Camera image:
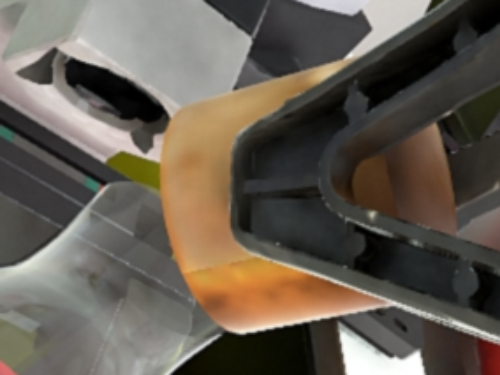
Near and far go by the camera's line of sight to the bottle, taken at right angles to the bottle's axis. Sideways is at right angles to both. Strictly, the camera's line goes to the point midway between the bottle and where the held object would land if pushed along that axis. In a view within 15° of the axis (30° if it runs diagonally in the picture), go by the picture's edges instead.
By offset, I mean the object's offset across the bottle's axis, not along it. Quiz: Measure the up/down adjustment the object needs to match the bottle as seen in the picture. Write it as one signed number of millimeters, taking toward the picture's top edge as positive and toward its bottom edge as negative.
+1.0 mm

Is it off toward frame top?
No

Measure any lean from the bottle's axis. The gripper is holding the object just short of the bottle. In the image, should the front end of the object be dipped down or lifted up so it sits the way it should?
down

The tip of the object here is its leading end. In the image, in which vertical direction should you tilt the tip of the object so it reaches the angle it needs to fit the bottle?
Down

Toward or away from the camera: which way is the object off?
Away from the camera

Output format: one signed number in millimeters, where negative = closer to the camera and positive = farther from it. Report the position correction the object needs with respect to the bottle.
-2.0

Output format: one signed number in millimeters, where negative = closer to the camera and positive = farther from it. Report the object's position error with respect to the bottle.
2.0
